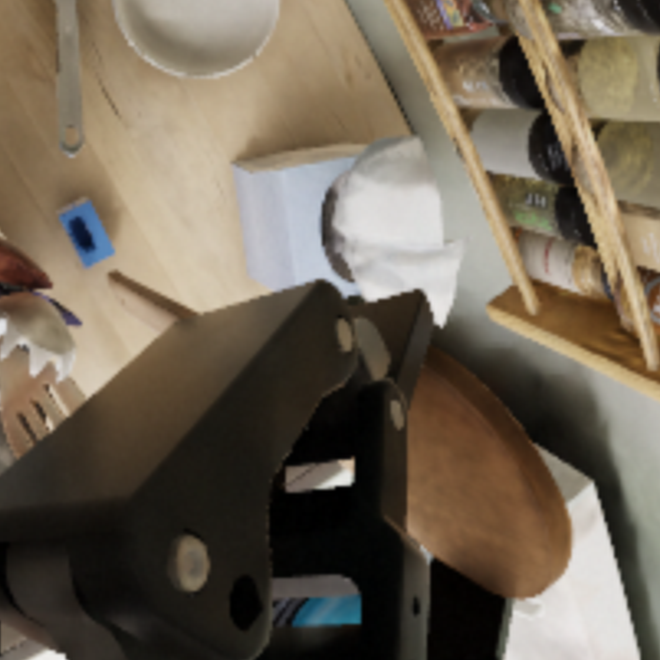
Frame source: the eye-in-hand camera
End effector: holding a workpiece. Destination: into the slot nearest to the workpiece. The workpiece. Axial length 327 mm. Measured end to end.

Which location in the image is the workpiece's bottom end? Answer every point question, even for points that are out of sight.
(119, 290)
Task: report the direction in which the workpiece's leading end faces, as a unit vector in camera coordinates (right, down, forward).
[-0.32, -0.12, 0.94]
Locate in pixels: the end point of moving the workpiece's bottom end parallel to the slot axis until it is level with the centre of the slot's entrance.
(81, 233)
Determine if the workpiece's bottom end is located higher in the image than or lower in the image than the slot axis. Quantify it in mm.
Unclear from this view: somewhere between 7.0 mm higher and 6.0 mm lower. A closer look or another angle would help.
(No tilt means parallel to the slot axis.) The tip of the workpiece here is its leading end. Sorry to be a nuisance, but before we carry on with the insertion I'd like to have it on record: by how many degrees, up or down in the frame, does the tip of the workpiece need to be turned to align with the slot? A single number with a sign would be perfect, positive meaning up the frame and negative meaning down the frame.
+4°
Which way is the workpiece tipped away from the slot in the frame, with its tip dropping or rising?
dropping
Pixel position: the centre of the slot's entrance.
(82, 235)
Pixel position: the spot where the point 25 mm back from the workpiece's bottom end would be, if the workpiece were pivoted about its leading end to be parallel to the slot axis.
(125, 300)
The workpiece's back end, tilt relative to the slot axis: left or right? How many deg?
6 degrees right
